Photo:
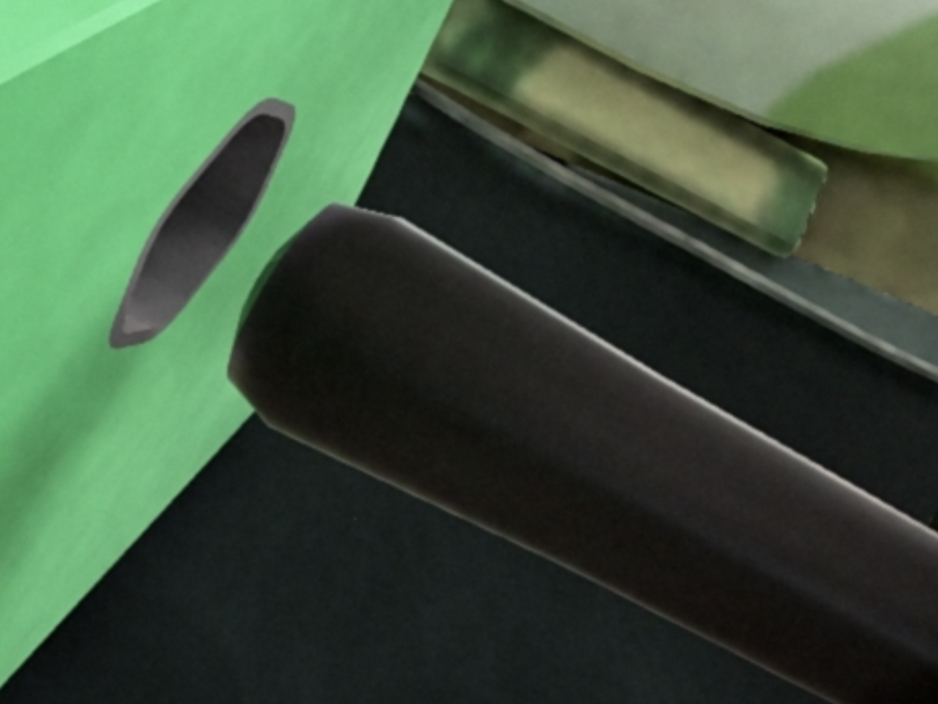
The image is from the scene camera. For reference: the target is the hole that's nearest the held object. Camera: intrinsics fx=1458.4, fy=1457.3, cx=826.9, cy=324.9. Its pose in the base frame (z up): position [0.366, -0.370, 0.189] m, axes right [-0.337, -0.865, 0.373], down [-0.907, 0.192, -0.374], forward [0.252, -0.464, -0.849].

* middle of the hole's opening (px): (207, 223)
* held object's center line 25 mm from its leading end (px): (553, 436)
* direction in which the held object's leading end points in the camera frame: [-0.86, -0.49, -0.13]
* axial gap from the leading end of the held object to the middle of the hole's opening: 7 mm
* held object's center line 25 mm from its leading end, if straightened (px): (548, 444)
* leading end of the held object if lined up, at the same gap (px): (282, 267)
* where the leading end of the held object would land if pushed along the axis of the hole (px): (191, 237)
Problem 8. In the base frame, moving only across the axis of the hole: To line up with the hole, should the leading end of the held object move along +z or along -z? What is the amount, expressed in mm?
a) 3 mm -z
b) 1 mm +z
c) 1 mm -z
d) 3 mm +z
c
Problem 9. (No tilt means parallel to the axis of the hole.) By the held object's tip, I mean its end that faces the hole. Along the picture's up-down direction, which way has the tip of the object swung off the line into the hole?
Downward
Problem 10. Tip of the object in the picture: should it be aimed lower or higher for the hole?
higher
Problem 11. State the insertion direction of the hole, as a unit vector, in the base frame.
[0.72, 0.70, 0.00]
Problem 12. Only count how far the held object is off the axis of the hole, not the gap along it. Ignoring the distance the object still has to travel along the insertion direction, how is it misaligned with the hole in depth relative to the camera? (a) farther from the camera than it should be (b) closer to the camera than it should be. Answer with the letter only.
b
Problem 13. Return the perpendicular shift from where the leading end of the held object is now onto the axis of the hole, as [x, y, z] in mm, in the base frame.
[1.4, -1.5, -0.9]
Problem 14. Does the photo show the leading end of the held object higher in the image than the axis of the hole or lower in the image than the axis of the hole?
lower
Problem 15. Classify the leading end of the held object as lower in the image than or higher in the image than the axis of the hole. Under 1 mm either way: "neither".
lower
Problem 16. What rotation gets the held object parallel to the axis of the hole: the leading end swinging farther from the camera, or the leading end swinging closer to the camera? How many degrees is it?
1° closer
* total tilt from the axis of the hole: 2°
